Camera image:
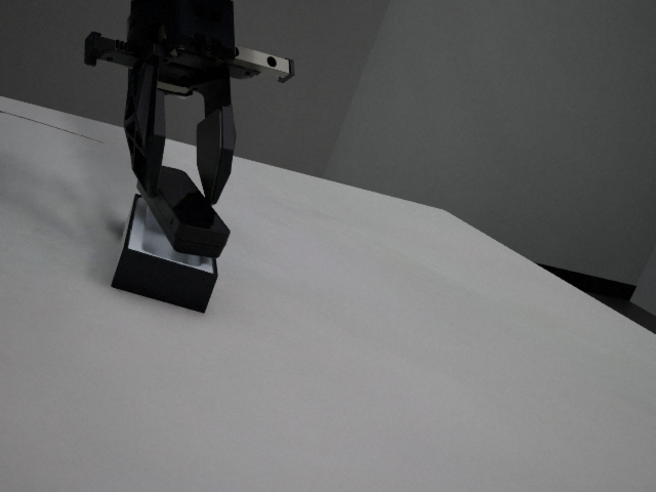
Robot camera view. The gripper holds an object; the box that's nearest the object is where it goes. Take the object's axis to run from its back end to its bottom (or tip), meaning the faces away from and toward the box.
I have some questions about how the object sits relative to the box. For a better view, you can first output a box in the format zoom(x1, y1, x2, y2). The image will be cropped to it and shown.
zoom(80, 160, 240, 320)
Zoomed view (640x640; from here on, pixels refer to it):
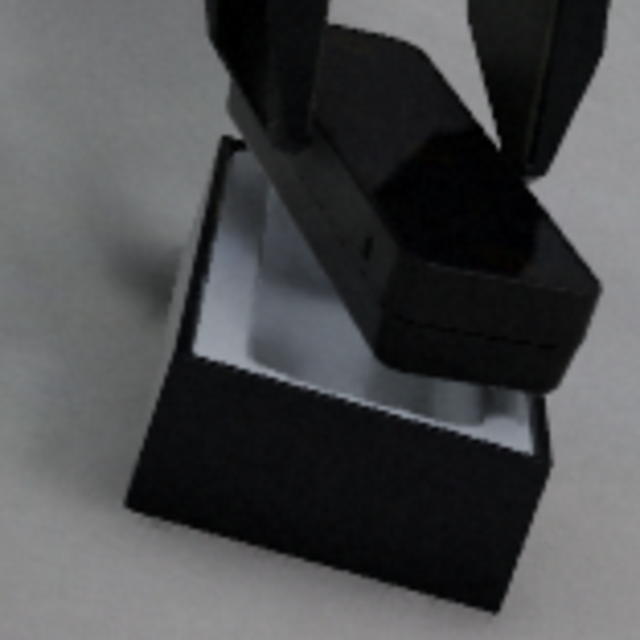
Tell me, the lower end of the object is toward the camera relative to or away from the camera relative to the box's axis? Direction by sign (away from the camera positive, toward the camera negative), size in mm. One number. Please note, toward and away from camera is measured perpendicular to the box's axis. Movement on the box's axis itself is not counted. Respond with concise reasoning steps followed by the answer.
Bottom at (380,246), box at (371,282)
Gap along the axis ≈ 5.2 mm
Pushed straight in, it lands at (368,282)
Its miss has a component of 0.8 px toward the camera
Scale that way ≈ 2.1 px/mm
Offset = 0.8 / 2.1 = 0.4 mm
=> -0.4
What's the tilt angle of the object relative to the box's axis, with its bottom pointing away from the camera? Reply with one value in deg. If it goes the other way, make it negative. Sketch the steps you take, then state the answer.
Bottom at (380,246)
10 mm back along its center line: (402,178)
If it were straight, that would be at (403,177)
The difference has a component of 1.3 px toward the camera
At about 1.88 px/mm, that's 1.3 / 1.88 = 0.7 mm
Its back end leans asin(0.7 / 10) = 4° that way, so its bottom points away from the camera
=> +4
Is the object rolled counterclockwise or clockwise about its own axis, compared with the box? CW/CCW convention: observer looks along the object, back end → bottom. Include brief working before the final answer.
Across its bottom, its midline runs from (290,230) to (466,261)
Matched to the box, that would run from (288,219) to (470,272)
So it's rolled about 18° counterclockwise
=> Counterclockwise
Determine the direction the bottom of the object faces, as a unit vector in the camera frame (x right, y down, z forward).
[-0.35, 0.89, 0.30]
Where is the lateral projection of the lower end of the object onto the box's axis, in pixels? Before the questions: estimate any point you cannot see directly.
(384,246)
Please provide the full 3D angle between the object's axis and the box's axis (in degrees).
4°
